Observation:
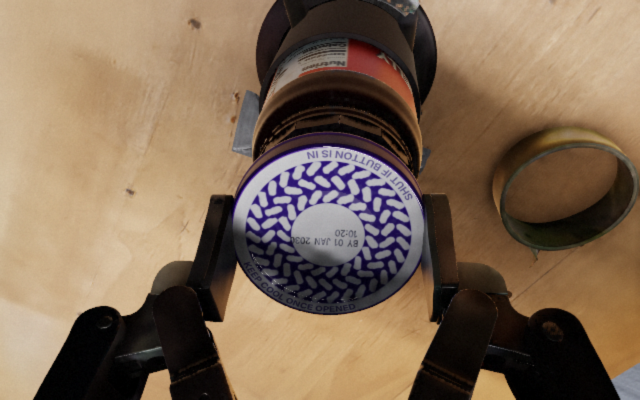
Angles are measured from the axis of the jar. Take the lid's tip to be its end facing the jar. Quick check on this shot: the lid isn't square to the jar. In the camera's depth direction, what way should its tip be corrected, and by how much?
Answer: Toward the camera, 9°

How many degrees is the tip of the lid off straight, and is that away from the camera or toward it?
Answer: 9°, away from the camera

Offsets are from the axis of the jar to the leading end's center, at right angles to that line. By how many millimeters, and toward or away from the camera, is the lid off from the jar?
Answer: 1 mm toward the camera.

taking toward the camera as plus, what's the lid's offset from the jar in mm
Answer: +1 mm

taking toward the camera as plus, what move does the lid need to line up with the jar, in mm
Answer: -1 mm

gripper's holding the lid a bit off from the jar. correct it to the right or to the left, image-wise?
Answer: to the right
